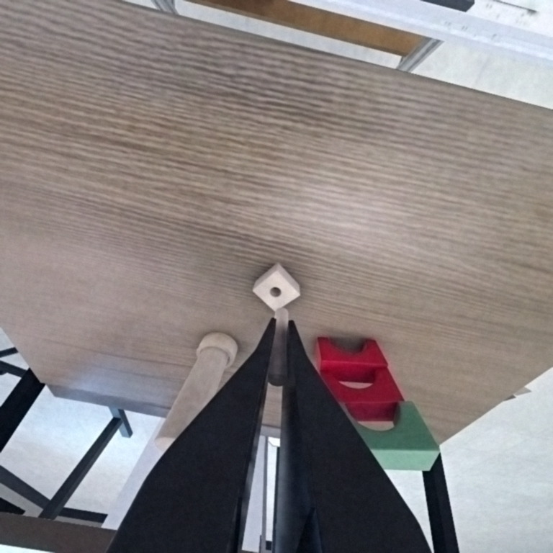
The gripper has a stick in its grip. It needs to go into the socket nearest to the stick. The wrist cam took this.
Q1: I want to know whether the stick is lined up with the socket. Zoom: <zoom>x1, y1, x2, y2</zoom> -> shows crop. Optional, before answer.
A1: <zoom>240, 260, 340, 360</zoom>
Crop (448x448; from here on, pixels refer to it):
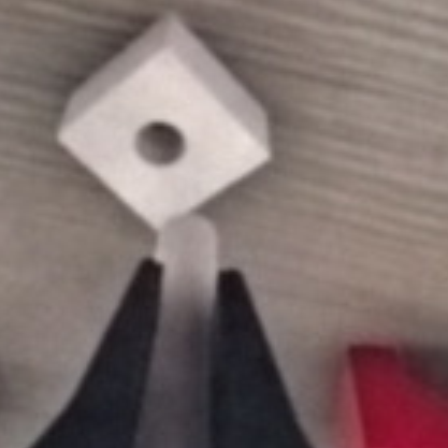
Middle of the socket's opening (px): x=159, y=145
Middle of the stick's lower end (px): x=187, y=235
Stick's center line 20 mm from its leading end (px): x=181, y=330
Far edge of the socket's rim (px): x=157, y=166
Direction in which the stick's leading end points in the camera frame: [0.07, -0.45, 0.89]
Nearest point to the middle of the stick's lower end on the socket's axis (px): x=145, y=243
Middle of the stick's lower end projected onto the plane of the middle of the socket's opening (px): x=194, y=138
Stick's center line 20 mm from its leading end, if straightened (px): x=181, y=332
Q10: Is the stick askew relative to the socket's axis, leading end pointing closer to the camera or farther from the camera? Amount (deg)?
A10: 1° farther
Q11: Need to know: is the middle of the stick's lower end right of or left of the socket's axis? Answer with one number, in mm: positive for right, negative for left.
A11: +6.4
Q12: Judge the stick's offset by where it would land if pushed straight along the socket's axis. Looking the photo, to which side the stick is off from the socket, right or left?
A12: Right
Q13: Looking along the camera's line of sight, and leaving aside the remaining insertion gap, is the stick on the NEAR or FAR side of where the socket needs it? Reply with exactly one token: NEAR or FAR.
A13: NEAR
